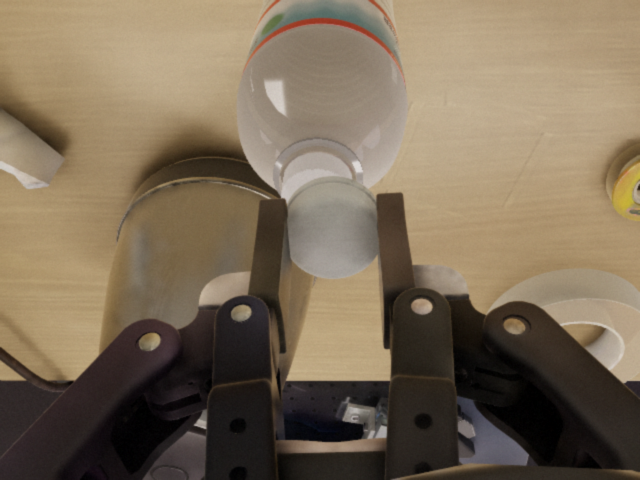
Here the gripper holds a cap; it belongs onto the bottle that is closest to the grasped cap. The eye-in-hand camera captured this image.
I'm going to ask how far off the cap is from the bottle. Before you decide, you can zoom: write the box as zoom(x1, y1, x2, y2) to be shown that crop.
zoom(230, 120, 420, 310)
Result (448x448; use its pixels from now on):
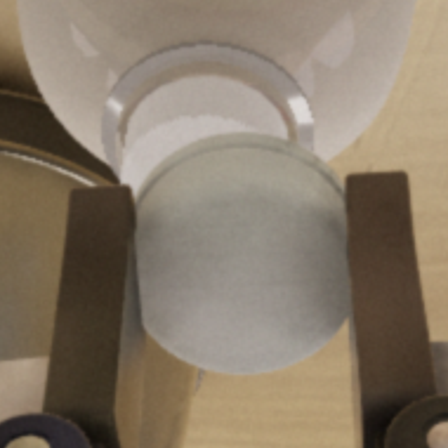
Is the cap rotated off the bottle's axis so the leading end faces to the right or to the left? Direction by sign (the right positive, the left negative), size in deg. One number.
0
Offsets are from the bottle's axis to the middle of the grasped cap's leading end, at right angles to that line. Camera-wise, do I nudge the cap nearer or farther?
farther
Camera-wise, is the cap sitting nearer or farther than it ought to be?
nearer
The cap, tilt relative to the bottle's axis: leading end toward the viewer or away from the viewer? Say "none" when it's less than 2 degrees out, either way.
Away
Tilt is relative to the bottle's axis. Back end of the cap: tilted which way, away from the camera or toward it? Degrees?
Toward the camera, 9°
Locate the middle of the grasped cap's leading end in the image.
(242, 234)
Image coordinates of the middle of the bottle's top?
(204, 185)
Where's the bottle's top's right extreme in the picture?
(290, 189)
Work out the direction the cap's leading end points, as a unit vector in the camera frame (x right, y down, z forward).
[0.02, -0.54, 0.84]
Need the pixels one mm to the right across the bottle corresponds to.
7.6
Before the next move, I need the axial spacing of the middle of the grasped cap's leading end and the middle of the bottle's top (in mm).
14
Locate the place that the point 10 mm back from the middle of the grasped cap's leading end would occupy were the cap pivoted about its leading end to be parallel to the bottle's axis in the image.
(241, 289)
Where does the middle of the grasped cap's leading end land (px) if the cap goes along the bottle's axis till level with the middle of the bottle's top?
(244, 167)
